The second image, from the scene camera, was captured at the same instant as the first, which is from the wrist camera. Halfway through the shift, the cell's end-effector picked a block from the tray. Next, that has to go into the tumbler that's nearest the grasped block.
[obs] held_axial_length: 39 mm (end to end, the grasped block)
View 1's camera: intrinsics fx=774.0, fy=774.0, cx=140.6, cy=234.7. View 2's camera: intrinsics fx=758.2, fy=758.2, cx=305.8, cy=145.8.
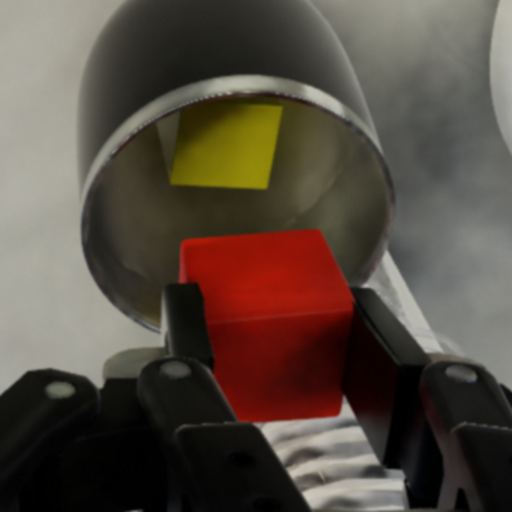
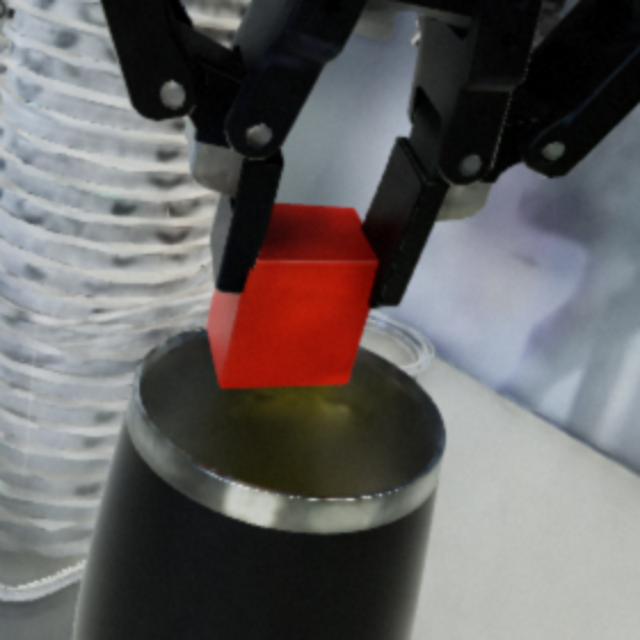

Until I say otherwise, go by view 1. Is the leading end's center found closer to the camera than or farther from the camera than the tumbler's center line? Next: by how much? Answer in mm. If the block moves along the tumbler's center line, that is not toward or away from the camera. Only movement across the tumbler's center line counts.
11.6 mm farther
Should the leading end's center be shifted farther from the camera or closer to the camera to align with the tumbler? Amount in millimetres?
11.6 mm closer
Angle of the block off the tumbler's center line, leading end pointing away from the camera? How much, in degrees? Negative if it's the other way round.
+3
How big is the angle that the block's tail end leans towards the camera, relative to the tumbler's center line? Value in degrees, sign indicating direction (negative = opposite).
+3
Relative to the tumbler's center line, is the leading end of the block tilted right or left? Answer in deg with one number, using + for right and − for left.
-1
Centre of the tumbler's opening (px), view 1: (237, 232)
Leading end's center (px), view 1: (245, 279)
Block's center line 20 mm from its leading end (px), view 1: (256, 329)
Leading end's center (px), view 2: (274, 355)
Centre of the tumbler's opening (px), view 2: (290, 396)
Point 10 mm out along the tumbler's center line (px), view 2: (298, 360)
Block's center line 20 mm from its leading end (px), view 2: (290, 288)
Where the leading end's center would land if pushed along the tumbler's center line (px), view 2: (271, 371)
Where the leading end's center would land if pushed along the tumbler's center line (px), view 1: (243, 268)
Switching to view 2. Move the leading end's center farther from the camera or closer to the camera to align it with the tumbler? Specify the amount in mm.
9.8 mm closer
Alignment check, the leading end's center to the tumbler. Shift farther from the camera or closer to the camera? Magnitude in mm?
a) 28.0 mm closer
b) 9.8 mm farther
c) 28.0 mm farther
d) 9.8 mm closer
d
